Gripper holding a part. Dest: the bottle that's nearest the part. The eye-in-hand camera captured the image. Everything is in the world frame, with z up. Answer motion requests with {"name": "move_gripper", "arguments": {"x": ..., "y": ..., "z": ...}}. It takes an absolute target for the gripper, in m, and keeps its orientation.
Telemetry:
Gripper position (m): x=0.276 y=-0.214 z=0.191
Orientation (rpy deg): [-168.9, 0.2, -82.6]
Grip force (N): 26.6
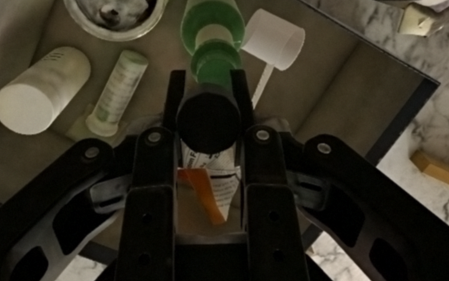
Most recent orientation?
[-168.9, 0.2, -82.6]
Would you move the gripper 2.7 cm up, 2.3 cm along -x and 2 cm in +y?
{"name": "move_gripper", "arguments": {"x": 0.253, "y": -0.194, "z": 0.218}}
